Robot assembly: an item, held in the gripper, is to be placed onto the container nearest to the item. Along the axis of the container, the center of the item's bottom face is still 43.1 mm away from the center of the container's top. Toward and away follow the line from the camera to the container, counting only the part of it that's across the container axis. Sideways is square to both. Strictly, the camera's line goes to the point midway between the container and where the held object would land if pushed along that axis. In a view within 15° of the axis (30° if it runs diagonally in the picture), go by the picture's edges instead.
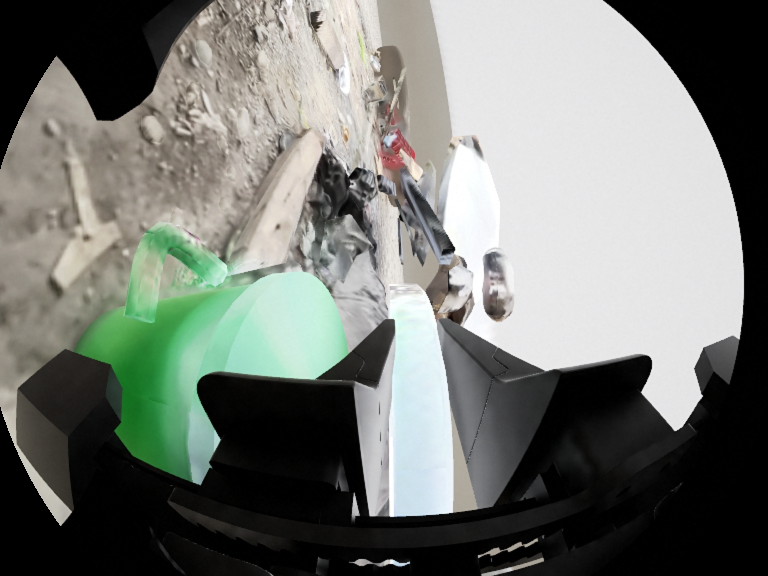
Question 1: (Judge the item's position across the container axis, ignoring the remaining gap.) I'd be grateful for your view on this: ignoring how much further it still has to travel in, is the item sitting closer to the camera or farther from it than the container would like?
farther

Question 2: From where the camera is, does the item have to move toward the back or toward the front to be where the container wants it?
front

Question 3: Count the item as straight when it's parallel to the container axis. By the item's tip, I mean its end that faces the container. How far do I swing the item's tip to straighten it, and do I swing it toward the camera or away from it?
7°, away from the camera

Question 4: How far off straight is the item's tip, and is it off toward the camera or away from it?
7°, toward the camera

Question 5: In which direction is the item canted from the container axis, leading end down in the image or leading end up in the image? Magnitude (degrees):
Down, 1 deg
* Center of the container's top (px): [317, 428]
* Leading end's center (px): [390, 444]
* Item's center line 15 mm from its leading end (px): [412, 444]
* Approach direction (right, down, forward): [-0.99, 0.06, 0.11]
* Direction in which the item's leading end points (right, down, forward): [-1.00, 0.01, 0.01]
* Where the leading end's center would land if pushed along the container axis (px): [328, 441]
